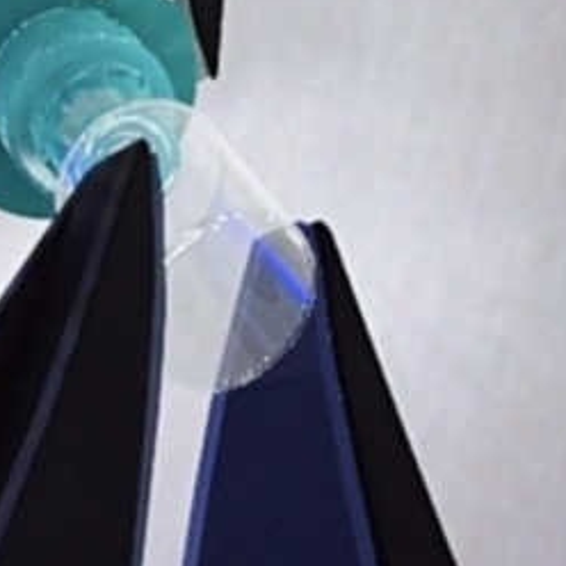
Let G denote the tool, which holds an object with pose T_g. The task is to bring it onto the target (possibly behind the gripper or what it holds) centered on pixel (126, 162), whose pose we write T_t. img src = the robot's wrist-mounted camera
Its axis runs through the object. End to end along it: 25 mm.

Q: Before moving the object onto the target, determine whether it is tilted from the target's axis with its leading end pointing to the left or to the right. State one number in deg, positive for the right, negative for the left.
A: -7

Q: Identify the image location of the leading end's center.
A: (142, 182)

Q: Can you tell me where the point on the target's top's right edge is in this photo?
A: (182, 157)

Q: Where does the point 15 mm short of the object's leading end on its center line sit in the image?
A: (190, 250)

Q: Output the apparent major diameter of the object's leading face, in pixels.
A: 183

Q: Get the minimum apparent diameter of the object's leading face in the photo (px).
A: 151

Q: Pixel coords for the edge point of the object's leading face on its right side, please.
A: (224, 170)

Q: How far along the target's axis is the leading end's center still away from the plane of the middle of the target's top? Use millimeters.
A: 13.0 mm

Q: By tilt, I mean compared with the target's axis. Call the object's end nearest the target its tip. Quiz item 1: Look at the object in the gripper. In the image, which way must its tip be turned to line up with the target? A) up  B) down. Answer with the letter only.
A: B

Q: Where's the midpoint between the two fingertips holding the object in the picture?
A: (203, 201)

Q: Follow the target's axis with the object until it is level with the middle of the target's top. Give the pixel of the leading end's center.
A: (119, 151)

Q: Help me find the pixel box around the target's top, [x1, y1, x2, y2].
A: [69, 105, 182, 219]

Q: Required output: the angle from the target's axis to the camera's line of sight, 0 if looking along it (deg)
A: 20

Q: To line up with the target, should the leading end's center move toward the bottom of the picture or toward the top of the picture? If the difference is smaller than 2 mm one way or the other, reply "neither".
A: neither

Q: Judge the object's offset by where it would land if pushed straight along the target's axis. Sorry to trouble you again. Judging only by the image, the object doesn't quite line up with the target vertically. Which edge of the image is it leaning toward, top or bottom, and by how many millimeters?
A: Top, 1.4 mm
